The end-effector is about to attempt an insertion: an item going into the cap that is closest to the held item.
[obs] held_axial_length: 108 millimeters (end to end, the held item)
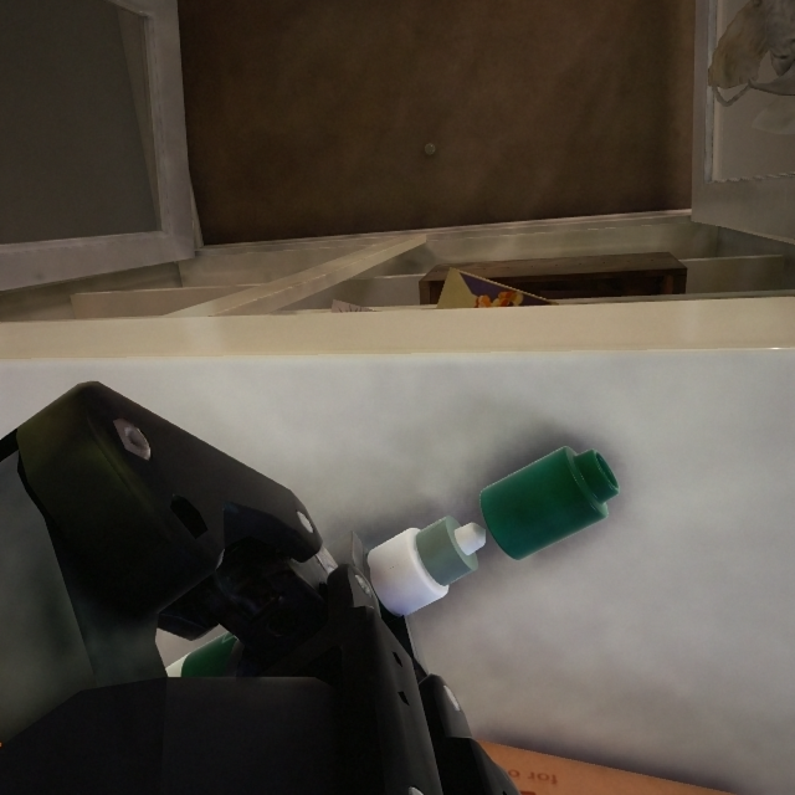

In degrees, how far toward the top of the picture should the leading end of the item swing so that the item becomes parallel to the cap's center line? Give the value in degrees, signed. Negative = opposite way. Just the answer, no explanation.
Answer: -1
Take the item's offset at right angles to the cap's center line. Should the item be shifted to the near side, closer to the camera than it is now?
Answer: No
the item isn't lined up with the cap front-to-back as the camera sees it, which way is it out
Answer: forward, toward the camera
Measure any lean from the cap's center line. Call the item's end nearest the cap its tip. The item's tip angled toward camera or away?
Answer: away
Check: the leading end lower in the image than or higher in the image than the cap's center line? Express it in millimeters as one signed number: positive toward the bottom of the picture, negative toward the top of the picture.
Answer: -0.5
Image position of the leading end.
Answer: [485, 529]
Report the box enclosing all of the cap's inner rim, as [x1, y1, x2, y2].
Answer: [480, 492, 521, 558]
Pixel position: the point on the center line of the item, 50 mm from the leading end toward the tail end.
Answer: [322, 617]
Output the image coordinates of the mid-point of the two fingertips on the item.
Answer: [351, 591]
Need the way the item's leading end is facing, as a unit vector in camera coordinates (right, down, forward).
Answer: [0.81, -0.52, -0.26]
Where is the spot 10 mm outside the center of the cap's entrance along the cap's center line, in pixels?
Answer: [467, 541]
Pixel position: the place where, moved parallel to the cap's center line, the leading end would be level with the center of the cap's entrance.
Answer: [497, 523]
